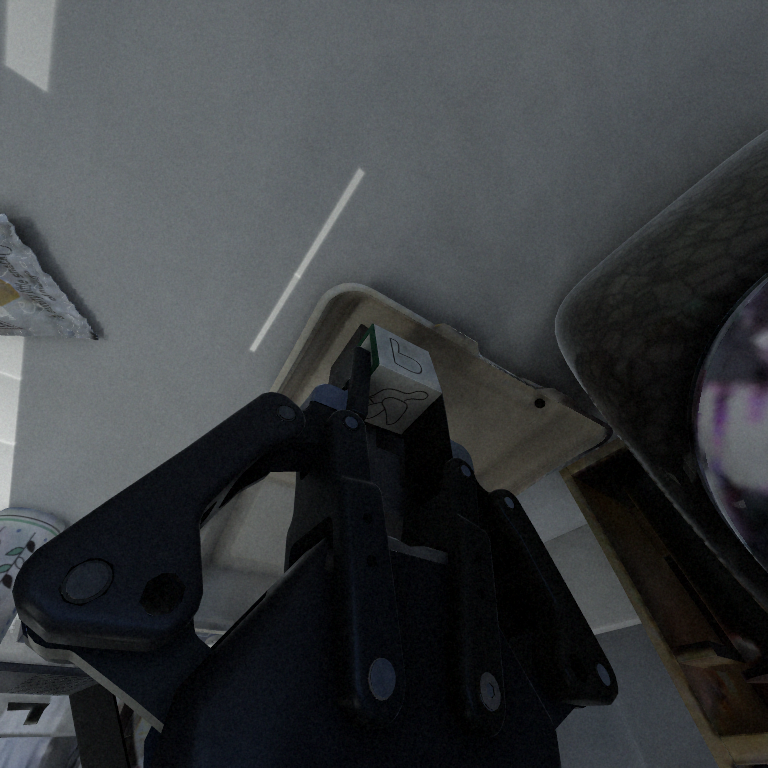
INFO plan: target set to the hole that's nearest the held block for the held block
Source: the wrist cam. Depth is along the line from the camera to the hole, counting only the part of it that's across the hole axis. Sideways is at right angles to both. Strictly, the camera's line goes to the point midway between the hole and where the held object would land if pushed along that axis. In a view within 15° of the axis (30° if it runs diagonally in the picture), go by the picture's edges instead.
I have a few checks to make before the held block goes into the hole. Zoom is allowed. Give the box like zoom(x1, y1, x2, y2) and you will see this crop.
zoom(240, 280, 510, 550)
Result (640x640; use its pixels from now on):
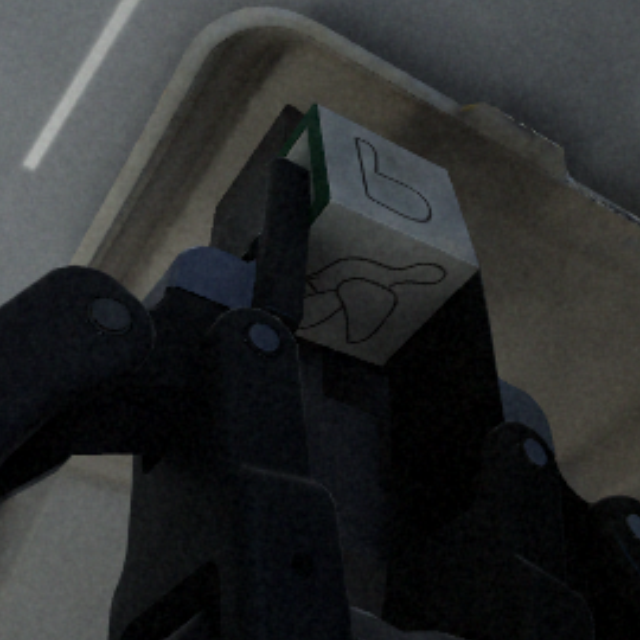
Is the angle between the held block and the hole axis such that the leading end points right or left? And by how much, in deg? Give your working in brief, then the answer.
Leading end at (307, 287)
20 mm back along its center line: (364, 218)
If it were straight, that would be at (365, 220)
The difference has a component of 2.2 px left
At about 5.44 px/mm, that's 2.2 / 5.44 = 0.4 mm
Its back end leans asin(0.4 / 20) = 1° that way, so its leading end points right
Answer: Right, 1°
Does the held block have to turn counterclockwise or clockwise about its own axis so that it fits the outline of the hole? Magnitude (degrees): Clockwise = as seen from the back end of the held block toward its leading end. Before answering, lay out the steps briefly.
Across its leading end, its midline runs from (235, 259) to (374, 314)
Matched to the hole, that would run from (236, 256) to (374, 317)
So it's rolled about 3° counterclockwise
Answer: Clockwise, 3°
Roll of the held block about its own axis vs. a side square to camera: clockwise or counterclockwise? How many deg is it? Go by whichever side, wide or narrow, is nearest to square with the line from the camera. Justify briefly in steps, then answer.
Across its leading end, its midline runs from (235, 259) to (374, 314)
Square to the camera, that would run from (245, 237) to (370, 338)
So it's rolled about 28° counterclockwise
Answer: Counterclockwise, 28°
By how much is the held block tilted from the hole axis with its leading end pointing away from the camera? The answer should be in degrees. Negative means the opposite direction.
-1
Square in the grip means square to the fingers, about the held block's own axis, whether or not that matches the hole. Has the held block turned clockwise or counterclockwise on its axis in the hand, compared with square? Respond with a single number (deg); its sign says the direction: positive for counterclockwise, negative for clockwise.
4
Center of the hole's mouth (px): (389, 362)
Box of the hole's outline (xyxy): [320, 280, 462, 450]
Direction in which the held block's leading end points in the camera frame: [-0.54, 0.67, 0.52]
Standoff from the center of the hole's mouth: 3.5 mm
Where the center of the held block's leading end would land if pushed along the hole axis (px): (298, 298)
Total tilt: 1°
